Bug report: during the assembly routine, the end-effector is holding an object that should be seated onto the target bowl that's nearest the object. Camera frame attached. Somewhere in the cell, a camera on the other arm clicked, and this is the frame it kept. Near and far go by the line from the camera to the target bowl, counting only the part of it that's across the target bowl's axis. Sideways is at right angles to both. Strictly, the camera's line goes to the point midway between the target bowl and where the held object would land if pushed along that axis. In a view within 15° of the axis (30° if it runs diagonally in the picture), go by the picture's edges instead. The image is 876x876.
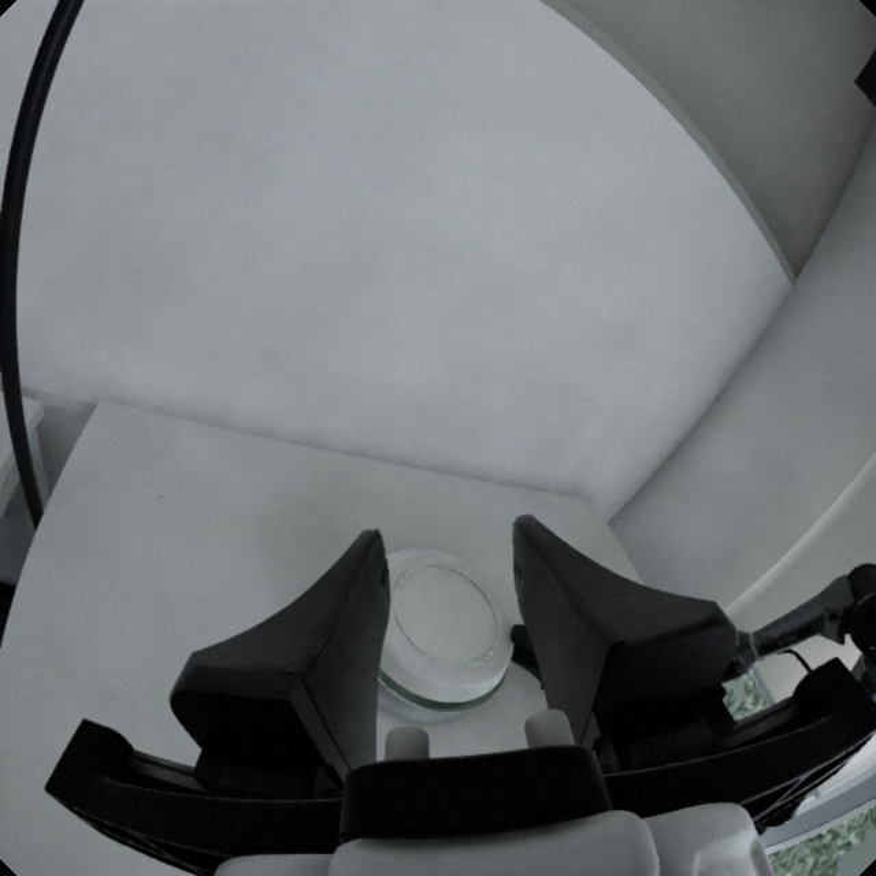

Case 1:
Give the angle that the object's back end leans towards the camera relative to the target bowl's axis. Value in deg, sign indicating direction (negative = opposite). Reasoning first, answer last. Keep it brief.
Leading end at x=438, y=621
20 mm back along its center line: x=447, y=612
If it were straight, that would be at x=447, y=612
The difference has a component of 0.2 px away from the camera
At about 0.72 px/mm, that's 0.2 / 0.72 = 0.3 mm
Its back end leans asin(0.3 / 20) = 1° that way, so its leading end points towards the camera
Final answer: -1

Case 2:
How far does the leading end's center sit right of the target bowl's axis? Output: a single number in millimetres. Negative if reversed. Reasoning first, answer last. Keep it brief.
Leading end at x=438, y=621, target bowl at x=438, y=633
Gap along the axis ≈ 16.7 mm
Pushed straight on, it lands at x=431, y=628
Its miss has a component of 8.5 px left
Scale that way ≈ 0.91 px/mm
Offset = 8.5 / 0.91 = 9.3 mm
Final answer: -9.3
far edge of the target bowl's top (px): x=479, y=592
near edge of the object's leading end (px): x=383, y=671
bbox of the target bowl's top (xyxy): [357, 565, 508, 711]
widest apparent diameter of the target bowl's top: 167 px
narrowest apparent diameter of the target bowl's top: 130 px
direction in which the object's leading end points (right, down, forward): [-0.47, 0.74, 0.49]
